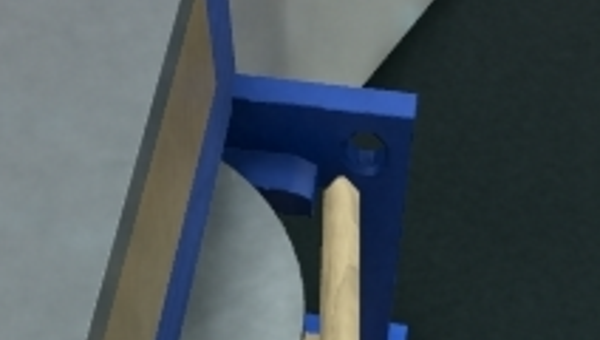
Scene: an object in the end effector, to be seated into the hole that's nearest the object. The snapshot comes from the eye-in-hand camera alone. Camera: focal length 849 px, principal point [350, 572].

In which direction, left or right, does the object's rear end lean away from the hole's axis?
right
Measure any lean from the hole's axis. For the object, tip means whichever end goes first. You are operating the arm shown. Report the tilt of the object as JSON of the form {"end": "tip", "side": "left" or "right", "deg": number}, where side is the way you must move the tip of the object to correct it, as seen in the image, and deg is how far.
{"end": "tip", "side": "right", "deg": 5}
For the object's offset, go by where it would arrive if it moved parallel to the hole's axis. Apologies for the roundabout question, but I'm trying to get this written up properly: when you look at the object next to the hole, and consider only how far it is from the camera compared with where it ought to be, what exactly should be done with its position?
Move it farther from the camera
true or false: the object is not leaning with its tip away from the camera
false
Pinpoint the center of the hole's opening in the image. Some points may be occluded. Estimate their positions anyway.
[365, 153]
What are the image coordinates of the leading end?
[342, 183]
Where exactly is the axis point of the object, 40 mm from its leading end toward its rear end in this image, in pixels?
[339, 303]
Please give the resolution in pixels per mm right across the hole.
4.2
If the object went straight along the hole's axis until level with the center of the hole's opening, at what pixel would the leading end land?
[348, 143]
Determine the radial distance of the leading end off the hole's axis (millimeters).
4.8 mm
